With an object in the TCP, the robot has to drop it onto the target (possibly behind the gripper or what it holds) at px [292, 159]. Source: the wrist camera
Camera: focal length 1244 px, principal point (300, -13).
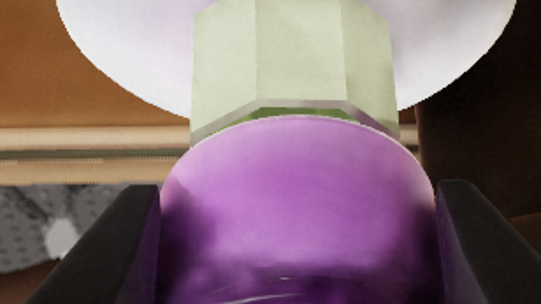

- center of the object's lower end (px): (296, 201)
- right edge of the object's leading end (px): (433, 197)
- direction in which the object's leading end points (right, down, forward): [-0.03, -0.68, 0.74]
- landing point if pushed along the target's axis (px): (295, 167)
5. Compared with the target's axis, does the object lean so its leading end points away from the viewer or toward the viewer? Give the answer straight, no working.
away
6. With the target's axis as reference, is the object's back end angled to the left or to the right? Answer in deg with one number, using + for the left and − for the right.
-0.2
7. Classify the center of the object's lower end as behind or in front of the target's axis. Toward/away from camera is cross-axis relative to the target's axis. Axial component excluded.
behind
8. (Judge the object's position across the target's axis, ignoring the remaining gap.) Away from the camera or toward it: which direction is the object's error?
Away from the camera.
